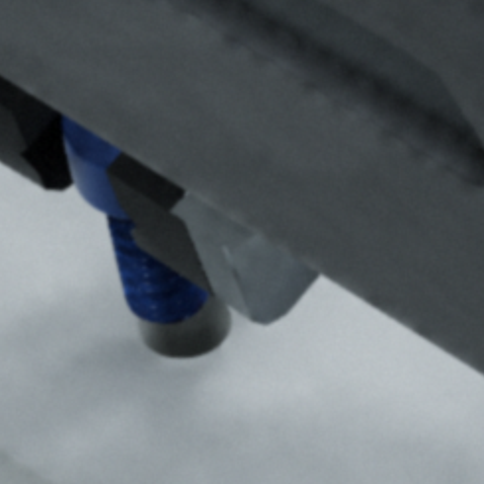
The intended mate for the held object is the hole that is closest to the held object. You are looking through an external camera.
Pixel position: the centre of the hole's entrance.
[184, 322]

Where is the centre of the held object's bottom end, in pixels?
[167, 292]

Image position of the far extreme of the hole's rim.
[180, 288]

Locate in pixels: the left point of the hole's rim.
[138, 327]

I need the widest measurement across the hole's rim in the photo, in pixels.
92 px

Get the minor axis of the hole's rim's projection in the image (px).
67 px

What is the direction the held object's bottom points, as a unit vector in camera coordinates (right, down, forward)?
[0.11, 0.56, 0.82]

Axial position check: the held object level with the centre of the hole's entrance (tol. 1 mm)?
No

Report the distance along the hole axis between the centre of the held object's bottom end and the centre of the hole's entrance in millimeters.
6.4 mm

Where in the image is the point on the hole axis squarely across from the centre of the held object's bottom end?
[179, 277]

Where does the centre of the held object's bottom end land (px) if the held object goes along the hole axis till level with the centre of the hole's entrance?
[172, 337]

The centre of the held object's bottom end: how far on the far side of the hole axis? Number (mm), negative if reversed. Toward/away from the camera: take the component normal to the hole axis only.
-1.8

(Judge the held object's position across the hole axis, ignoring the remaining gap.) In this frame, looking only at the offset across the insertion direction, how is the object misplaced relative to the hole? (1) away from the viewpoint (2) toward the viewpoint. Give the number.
2

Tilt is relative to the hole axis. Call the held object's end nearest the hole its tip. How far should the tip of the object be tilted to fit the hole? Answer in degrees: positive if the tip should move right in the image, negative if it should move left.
-3°

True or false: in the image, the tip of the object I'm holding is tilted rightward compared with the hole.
True

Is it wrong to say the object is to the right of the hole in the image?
Yes

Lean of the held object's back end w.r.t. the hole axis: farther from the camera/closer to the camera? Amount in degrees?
Closer, 7 degrees

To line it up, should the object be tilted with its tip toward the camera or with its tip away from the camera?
Tilt it 7° with its tip toward the camera.
